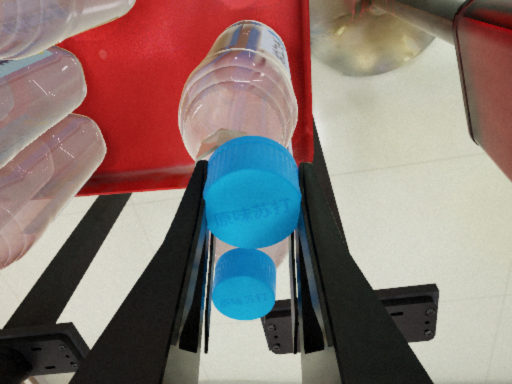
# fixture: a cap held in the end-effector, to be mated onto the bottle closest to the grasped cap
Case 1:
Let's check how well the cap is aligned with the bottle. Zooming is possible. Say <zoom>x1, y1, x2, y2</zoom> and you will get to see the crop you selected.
<zoom>140, 50, 350, 260</zoom>
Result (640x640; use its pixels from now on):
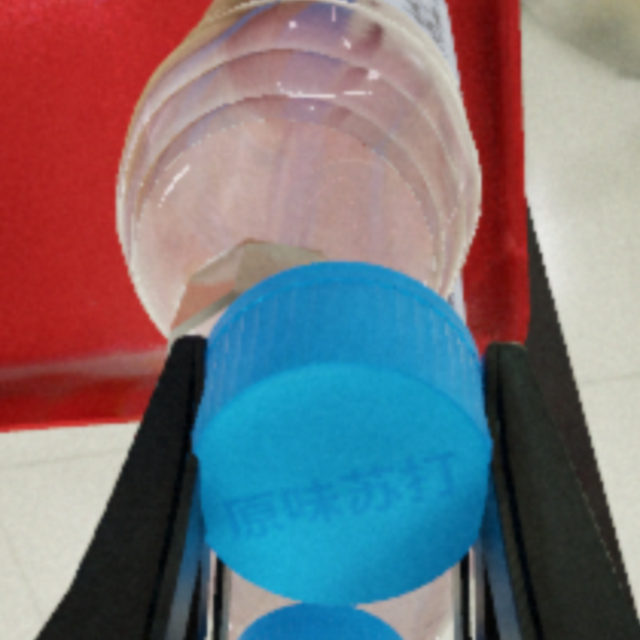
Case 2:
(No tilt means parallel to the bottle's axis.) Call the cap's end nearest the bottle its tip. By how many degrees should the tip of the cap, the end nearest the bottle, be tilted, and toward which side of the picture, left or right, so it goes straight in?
3° to the right
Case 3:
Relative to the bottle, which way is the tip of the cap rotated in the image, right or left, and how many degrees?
Left, 3 degrees
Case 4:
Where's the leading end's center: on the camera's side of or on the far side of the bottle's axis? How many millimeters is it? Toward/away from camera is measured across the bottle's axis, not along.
Camera's side, 9.4 mm
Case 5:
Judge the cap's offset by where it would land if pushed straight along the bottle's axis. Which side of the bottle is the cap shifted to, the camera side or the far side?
The camera side, 9.4 mm.
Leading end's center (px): [339, 389]
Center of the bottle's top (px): [260, 383]
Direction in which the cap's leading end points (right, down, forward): [-0.02, -0.57, 0.82]
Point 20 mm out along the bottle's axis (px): [242, 472]
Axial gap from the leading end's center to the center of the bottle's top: 14.9 mm
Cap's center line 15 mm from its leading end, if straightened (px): [333, 464]
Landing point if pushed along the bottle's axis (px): [345, 328]
